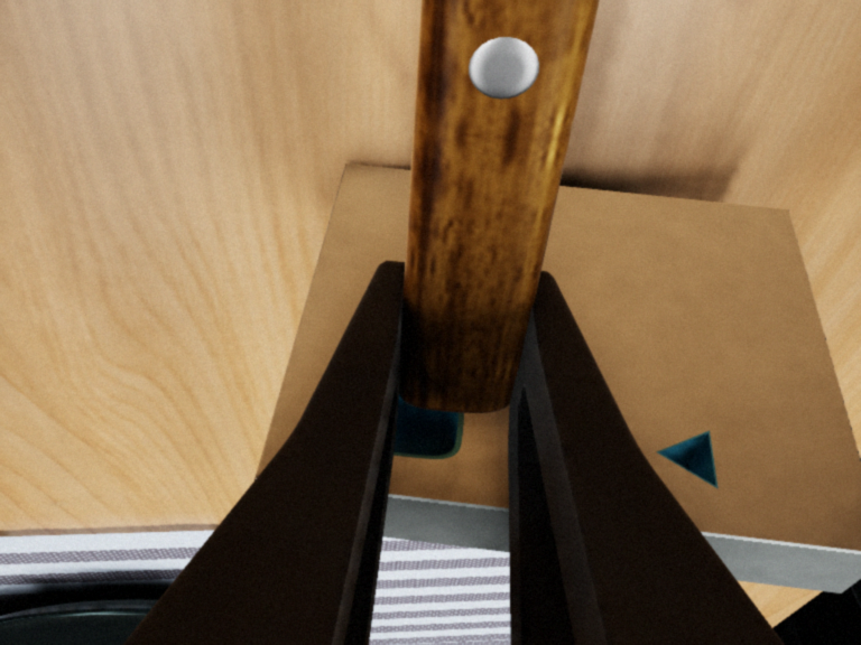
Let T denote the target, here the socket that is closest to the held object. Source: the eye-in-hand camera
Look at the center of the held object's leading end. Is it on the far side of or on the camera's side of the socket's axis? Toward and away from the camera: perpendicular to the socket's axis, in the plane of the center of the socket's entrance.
Camera's side

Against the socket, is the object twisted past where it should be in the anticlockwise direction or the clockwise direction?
anticlockwise

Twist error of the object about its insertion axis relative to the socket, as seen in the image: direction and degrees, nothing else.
counterclockwise 4°

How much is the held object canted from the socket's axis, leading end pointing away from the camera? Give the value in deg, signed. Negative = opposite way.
0
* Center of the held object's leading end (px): (454, 393)
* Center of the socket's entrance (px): (401, 422)
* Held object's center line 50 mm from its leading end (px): (491, 104)
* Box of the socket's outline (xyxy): [342, 390, 457, 455]
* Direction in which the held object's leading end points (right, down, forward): [-0.05, 0.63, 0.77]
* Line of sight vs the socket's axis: 31°
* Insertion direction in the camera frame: [-0.04, 0.63, 0.78]
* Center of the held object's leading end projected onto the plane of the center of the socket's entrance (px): (450, 430)
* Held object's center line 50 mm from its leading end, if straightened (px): (488, 106)
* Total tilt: 0°
